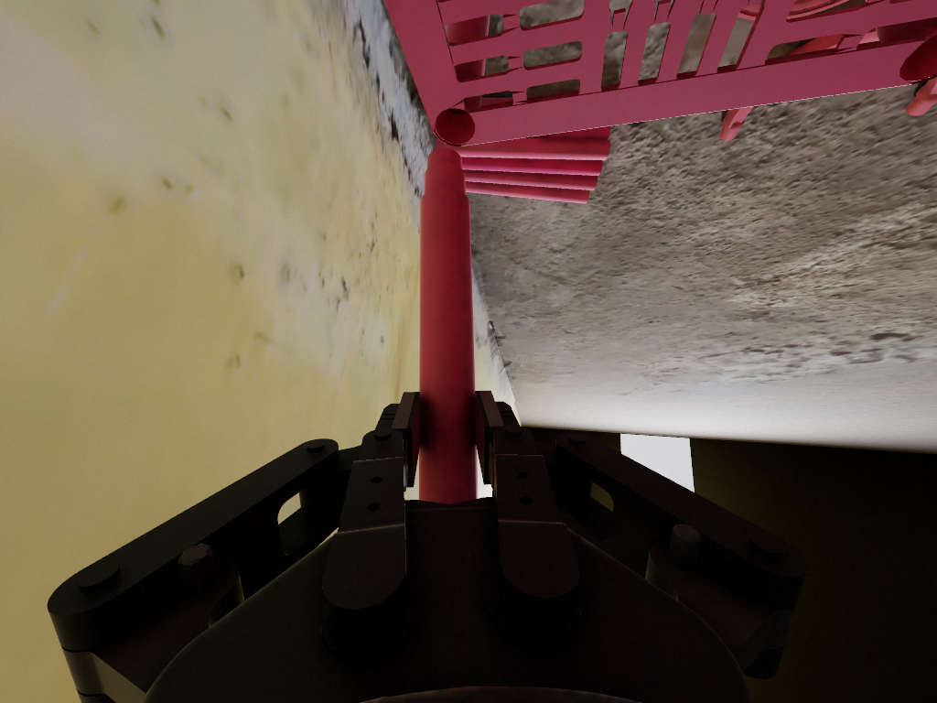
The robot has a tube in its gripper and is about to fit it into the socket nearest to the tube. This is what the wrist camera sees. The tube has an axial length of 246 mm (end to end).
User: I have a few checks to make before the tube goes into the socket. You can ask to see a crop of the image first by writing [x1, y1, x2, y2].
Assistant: [340, 90, 560, 310]
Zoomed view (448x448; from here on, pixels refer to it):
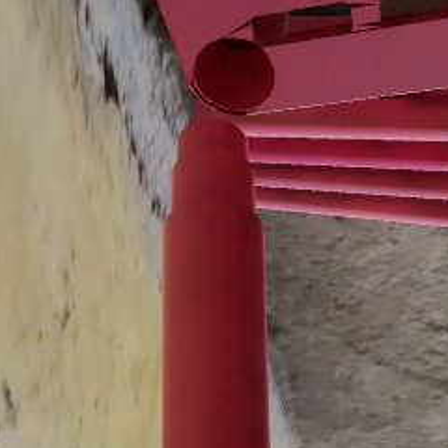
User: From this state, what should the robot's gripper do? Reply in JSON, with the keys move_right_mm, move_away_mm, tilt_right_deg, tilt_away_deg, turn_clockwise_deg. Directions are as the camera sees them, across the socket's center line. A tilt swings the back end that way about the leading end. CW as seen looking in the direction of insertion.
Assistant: {"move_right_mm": 3.2, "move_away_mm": -0.6, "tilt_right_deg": -7, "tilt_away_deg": -4, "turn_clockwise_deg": 0}
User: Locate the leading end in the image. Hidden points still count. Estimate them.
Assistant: (212, 146)
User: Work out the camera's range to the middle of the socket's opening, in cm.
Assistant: 22.7 cm
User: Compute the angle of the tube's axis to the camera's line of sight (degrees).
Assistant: 49.8
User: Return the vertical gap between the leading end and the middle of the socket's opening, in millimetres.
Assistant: 23.4
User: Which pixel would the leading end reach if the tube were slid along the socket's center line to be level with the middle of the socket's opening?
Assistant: (222, 74)
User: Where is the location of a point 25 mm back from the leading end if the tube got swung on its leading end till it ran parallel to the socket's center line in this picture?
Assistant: (201, 228)
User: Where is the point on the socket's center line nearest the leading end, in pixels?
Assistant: (225, 146)
